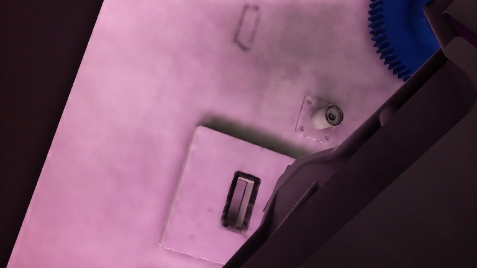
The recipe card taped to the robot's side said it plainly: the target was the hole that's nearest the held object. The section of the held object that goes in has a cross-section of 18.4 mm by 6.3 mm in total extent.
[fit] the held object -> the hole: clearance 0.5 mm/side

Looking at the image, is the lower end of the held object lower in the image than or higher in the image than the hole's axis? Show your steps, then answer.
Leading end at (282,192), hole at (240,202)
Gap along the axis ≈ 33.2 mm
Pushed straight in, it lands at (250,192)
Its miss has a component of 10.5 px toward the top of the picture
Scale that way ≈ 2.52 px/mm
Offset = 10.5 / 2.52 = 4.2 mm
So: Higher
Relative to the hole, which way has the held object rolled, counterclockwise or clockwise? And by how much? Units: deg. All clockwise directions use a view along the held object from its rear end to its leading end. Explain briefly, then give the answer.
Across its leading end, its midline runs from (269,215) to (295,169)
Matched to the hole, that would run from (275,218) to (290,167)
So it's rolled about 13° clockwise
So: Clockwise, 13°
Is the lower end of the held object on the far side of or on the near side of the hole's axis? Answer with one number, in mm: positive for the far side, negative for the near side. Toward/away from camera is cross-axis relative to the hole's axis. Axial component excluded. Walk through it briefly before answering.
Leading end at (282,192), hole at (240,202)
Gap along the axis ≈ 33.2 mm
Pushed straight in, it lands at (250,192)
Its miss has a component of 10.2 px to the far side
Scale that way ≈ 2.38 px/mm
Offset = 10.2 / 2.38 = 4.3 mm
So: +4.3
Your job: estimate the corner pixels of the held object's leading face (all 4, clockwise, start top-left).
(288,164), (302,174), (277,220), (262,211)
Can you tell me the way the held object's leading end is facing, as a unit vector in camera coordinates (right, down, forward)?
[-0.27, 0.07, 0.96]
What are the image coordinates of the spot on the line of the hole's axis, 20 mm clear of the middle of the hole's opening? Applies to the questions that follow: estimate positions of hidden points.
(257,203)
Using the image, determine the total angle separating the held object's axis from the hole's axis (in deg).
3°
